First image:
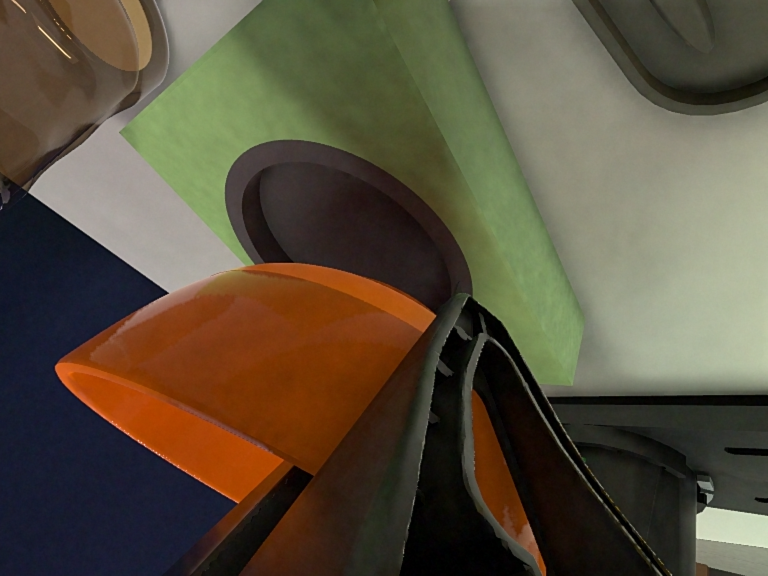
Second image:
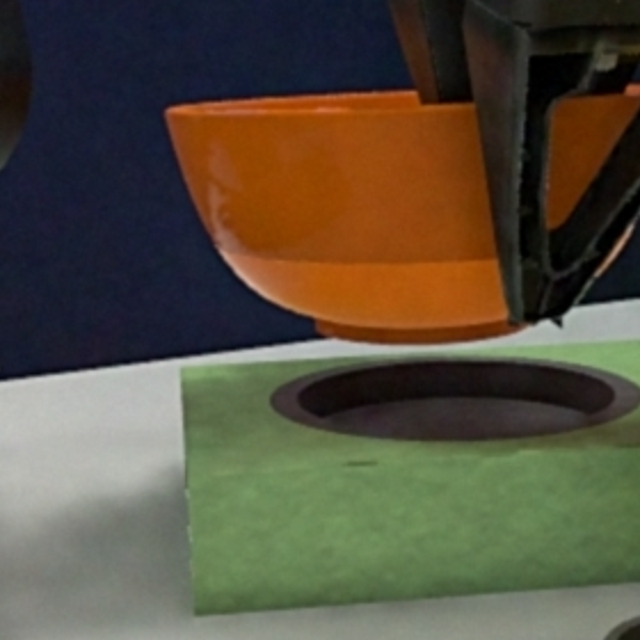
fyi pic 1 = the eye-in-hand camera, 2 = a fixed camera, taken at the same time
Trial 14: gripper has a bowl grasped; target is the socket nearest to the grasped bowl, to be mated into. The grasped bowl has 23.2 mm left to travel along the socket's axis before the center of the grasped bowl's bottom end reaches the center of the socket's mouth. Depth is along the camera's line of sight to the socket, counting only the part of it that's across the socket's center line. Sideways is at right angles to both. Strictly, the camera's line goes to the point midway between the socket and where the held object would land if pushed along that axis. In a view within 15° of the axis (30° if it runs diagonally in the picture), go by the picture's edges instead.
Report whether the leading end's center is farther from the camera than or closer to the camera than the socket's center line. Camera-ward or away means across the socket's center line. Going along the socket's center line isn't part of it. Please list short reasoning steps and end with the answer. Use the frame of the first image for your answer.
The first image: leading end at (378, 333), socket at (341, 262)
The second image: leading end at (423, 323), socket at (454, 392)
Let g be the gap along the axis, d the offset away from the first image's camera, and s the offset to the right in the first image
s ≈ 22.8 mm
In the first image it looks 11.6 mm out along the axis: 0.83 g + 0.56 d - 0.05 s = 11.6
In the second image it looks -7.1 mm across the axis (right is positive): -0.73 d - 0.69 s = -7.1
Solving: g = 23.3 mm, d = -11.8 mm
Answer: Closer

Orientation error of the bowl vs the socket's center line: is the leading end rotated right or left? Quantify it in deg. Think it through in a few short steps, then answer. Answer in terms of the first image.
Leading end at (378, 333)
30 mm back along its center line: (333, 419)
If it were straight, that would be at (332, 419)
The difference has a component of 1.5 px right
At about 3.67 px/mm, that's 1.5 / 3.67 = 0.4 mm
Its back end leans asin(0.4 / 30) = 1° that way, so its leading end points left
Answer: 1° left

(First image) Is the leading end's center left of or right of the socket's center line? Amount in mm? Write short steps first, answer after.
Leading end at (378, 333), socket at (341, 262)
Gap along the axis ≈ 23.2 mm
Pushed straight in, it lands at (407, 280)
Its miss has a component of 65.1 px right
Scale that way ≈ 2.85 px/mm
Offset = 65.1 / 2.85 = 22.8 mm
Answer: 22.8 mm right

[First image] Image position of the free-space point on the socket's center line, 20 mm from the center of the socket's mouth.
(313, 303)

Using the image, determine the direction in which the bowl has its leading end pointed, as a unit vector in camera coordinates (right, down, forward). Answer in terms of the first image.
[0.40, -0.72, 0.56]

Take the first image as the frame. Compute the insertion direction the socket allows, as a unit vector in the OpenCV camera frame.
[0.41, -0.72, 0.56]

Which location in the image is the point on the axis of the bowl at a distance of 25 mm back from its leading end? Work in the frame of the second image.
(420, 221)

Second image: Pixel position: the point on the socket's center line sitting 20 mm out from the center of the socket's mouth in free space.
(452, 317)

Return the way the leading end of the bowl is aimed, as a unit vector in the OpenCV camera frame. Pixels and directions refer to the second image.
[0.04, 0.99, 0.16]

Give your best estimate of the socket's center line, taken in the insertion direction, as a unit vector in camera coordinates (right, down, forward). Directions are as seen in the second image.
[0.04, 0.99, 0.15]

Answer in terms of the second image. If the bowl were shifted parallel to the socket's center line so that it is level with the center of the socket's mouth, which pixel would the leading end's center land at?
(425, 416)
